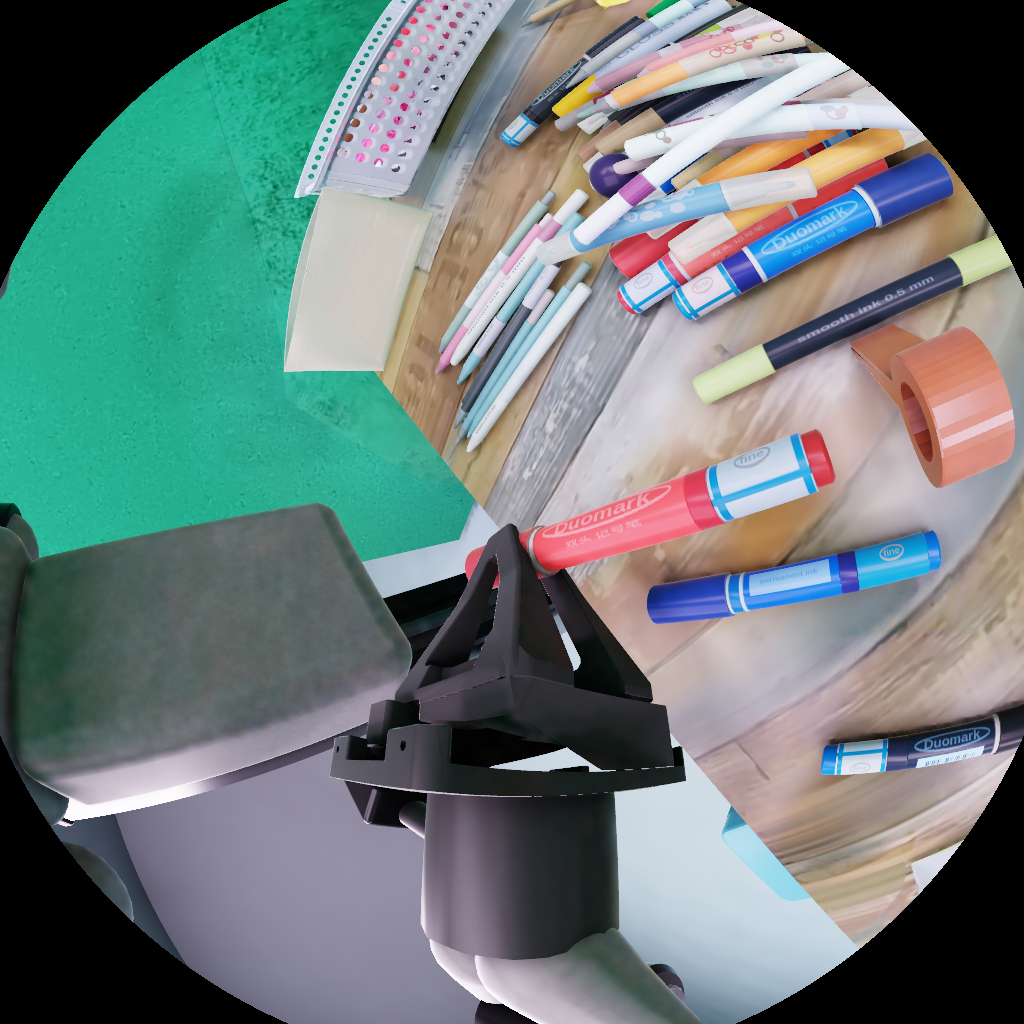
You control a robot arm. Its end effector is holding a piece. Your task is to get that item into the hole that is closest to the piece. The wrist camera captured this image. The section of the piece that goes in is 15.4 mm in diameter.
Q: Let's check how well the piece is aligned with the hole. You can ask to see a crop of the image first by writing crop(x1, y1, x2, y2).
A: crop(620, 270, 1010, 660)
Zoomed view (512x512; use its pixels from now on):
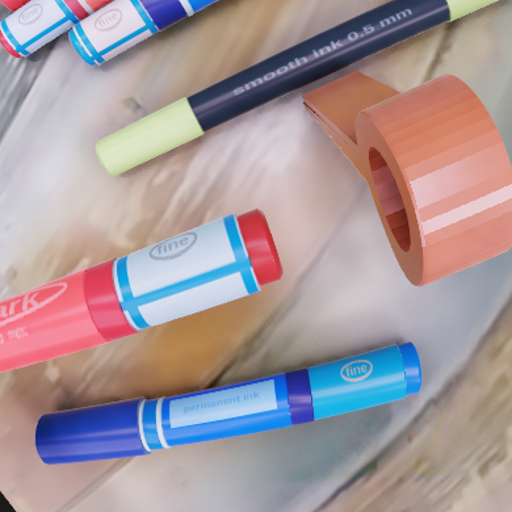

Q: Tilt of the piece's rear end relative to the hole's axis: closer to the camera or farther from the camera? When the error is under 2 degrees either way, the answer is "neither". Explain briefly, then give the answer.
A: If it were straight, the piece would be seen about 90° from end-on
It's seen about 90° from end-on
Its rear end leans 90 - 90 = 0°
Final answer: neither

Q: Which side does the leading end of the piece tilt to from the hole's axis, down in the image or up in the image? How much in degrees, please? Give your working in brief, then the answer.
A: Leading end at (274, 241)
50 mm back along its center line: (61, 317)
If it were straight, that would be at (61, 316)
The difference has a component of 0.6 px down in the image
At about 4.46 px/mm, that's 0.6 / 4.46 = 0.1 mm
Its rear end leans asin(0.1 / 50) = 0° that way
Final answer: 0 degrees

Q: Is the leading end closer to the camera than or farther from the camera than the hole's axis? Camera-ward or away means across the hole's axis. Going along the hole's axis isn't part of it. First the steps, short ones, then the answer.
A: Leading end at (274, 241), hole at (389, 199)
Gap along the axis ≈ 26.9 mm
Pushed straight in, it lands at (392, 194)
Its miss has a component of 4.1 px closer to the camera
Scale that way ≈ 1.12 px/mm
Offset = 4.1 / 1.12 = 3.7 mm
Final answer: closer

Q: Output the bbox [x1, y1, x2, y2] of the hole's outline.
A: [368, 146, 410, 251]

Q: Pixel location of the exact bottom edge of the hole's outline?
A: (406, 252)

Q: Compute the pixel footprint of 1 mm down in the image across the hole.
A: 5.5

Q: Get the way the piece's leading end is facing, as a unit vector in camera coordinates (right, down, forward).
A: [0.62, -0.28, -0.73]

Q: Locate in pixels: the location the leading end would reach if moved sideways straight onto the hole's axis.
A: (274, 244)
